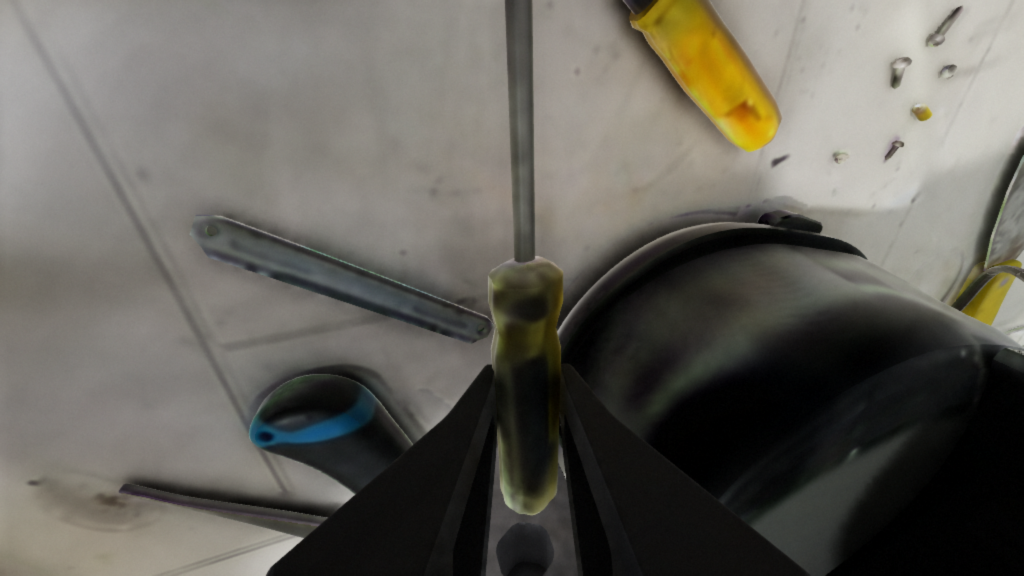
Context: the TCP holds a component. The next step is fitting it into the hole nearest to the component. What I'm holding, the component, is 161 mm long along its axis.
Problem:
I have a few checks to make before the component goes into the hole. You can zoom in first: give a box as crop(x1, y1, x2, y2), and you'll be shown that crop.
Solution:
crop(360, 286, 650, 576)
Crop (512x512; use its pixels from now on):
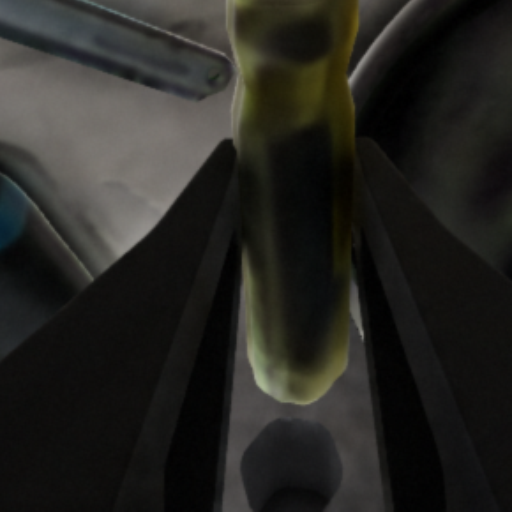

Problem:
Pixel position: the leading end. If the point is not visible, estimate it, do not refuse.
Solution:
(298, 375)

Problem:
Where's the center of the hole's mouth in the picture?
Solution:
(291, 467)

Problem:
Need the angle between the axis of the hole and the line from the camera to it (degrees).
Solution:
25.9°

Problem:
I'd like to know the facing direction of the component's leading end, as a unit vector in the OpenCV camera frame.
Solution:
[0.04, 0.90, 0.43]

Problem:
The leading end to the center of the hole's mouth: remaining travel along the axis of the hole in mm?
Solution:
38.0 mm

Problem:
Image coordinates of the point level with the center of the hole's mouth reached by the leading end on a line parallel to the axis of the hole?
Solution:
(301, 475)

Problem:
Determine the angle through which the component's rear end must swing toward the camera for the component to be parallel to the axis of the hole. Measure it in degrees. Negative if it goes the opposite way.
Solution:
+4.4

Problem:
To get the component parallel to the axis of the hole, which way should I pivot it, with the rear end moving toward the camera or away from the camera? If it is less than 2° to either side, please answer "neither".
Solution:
toward

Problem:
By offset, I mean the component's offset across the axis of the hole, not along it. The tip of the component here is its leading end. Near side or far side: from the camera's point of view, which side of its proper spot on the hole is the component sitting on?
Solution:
Near side

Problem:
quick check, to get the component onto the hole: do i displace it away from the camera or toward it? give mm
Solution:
away from the camera, 1.6 mm

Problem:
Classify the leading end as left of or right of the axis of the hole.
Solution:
right

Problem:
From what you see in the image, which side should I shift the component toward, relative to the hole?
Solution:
The left

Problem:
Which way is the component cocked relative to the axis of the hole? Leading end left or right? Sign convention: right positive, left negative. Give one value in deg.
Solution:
-0.6
